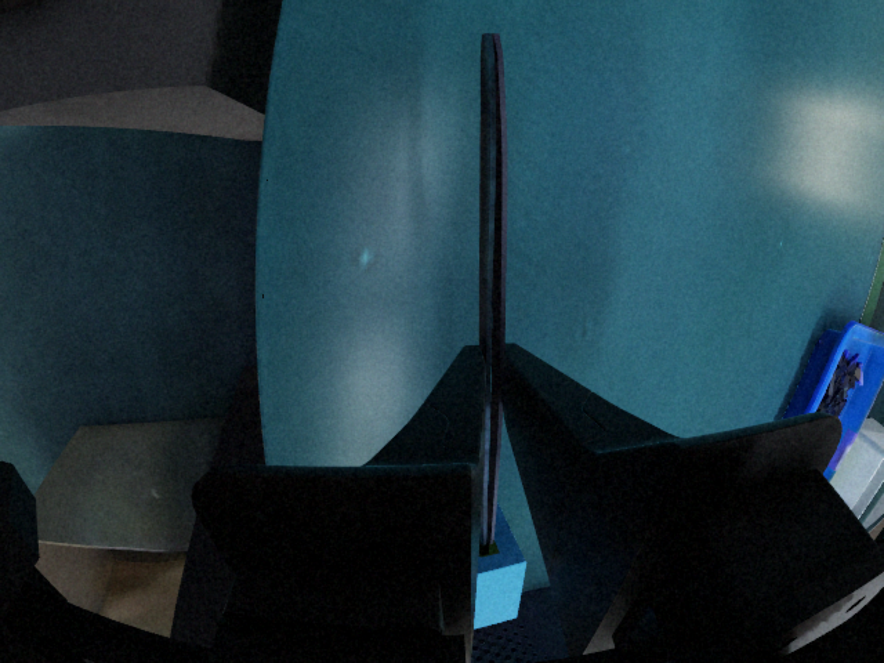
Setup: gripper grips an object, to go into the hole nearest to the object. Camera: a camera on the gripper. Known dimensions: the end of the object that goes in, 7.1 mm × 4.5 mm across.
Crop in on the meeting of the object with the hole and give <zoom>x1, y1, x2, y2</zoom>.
<zoom>410, 460, 550, 600</zoom>
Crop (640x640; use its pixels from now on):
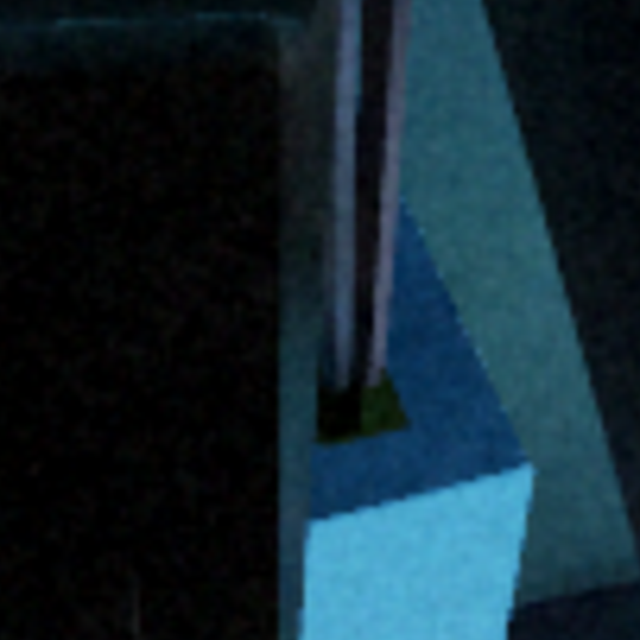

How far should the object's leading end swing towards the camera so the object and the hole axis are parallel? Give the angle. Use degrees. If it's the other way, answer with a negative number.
5

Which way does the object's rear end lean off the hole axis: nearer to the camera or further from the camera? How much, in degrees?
nearer, 5°

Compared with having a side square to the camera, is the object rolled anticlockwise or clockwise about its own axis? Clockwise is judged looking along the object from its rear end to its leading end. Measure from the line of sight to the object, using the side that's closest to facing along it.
anticlockwise
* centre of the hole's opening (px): x=342, y=387
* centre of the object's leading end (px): x=347, y=362
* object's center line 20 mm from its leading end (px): x=354, y=215

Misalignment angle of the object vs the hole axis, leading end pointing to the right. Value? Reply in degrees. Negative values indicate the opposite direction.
0

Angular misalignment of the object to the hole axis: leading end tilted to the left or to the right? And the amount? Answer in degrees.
0°
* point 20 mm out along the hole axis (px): x=347, y=227
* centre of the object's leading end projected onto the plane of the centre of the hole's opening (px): x=346, y=381
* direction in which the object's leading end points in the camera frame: [0.04, 0.87, 0.49]

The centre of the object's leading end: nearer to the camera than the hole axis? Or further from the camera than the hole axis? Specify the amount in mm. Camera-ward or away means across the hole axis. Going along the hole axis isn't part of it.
further, 0.7 mm

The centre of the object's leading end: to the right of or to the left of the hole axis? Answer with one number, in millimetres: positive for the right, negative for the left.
0.3

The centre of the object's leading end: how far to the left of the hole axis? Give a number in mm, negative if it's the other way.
-0.3
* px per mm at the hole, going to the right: 12.5
